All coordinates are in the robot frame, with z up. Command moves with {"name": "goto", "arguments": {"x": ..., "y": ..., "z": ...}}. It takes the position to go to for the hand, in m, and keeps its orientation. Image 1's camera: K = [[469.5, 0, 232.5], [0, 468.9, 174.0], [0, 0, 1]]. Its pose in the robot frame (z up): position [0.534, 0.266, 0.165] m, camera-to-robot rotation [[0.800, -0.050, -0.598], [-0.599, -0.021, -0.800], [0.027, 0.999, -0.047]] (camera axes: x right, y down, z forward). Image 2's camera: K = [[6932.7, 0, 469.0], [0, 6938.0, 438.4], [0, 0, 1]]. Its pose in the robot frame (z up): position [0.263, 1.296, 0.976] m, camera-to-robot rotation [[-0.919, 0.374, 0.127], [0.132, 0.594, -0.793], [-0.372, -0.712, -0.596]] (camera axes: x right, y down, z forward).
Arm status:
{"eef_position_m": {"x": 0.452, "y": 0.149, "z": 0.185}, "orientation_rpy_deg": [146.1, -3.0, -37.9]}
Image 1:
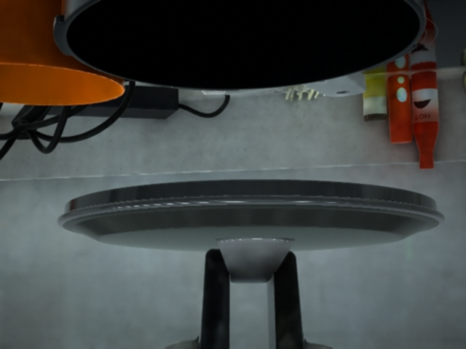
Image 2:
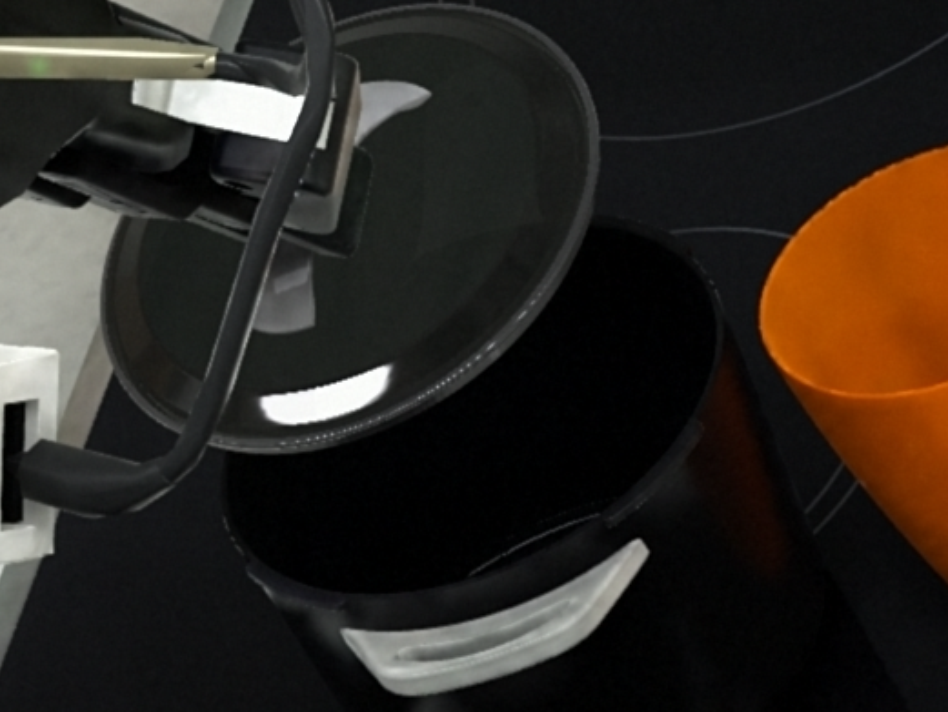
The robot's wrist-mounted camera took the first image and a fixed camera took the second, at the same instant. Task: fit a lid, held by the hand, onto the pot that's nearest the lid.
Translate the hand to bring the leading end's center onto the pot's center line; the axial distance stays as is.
{"name": "goto", "arguments": {"x": 0.448, "y": 0.144, "z": 0.185}}
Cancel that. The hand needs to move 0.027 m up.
{"name": "goto", "arguments": {"x": 0.452, "y": 0.149, "z": 0.212}}
